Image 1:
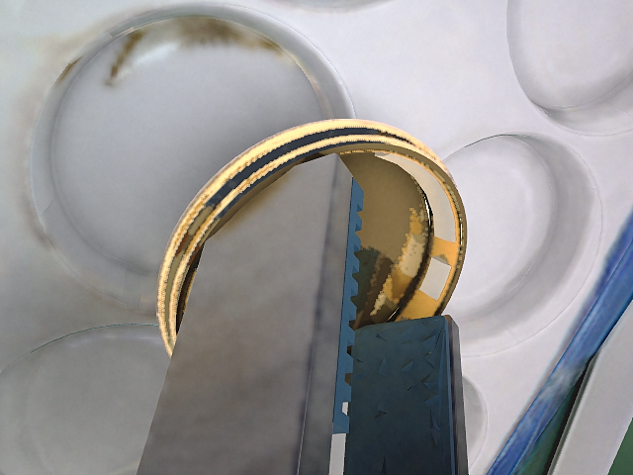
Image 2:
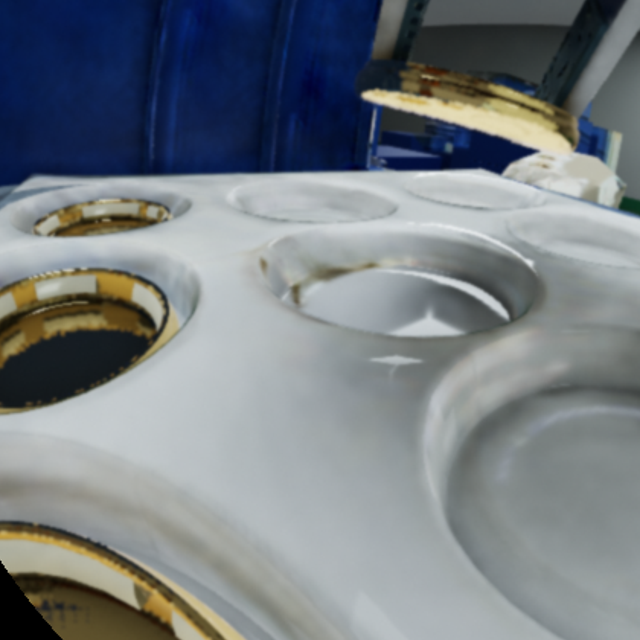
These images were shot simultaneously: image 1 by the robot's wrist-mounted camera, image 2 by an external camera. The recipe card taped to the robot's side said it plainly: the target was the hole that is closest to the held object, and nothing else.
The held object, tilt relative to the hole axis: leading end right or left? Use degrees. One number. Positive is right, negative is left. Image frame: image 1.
-5.4
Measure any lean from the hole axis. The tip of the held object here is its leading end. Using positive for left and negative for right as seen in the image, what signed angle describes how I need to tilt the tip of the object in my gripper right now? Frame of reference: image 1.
-5.4°
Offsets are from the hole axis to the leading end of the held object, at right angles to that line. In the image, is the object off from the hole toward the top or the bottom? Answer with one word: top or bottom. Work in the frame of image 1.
bottom
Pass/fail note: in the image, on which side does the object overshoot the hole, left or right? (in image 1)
Right
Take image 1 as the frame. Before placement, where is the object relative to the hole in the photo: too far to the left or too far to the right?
It's too far to the right.
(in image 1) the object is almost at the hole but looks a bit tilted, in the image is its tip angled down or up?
its tip is angled up.
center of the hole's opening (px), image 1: [211, 176]
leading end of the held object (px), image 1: [312, 266]
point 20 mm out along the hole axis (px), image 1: [229, 206]
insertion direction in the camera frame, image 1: [-0.35, -0.42, 0.83]
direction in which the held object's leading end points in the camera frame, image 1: [-0.44, -0.49, 0.75]
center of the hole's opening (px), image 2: [401, 262]
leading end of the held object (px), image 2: [462, 126]
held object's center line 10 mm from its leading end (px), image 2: [471, 94]
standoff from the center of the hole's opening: 40.9 mm
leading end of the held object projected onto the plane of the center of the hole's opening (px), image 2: [444, 258]
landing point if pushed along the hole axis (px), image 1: [260, 195]
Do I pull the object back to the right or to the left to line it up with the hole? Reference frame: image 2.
left
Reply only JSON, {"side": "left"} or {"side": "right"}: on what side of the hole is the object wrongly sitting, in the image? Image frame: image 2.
{"side": "right"}
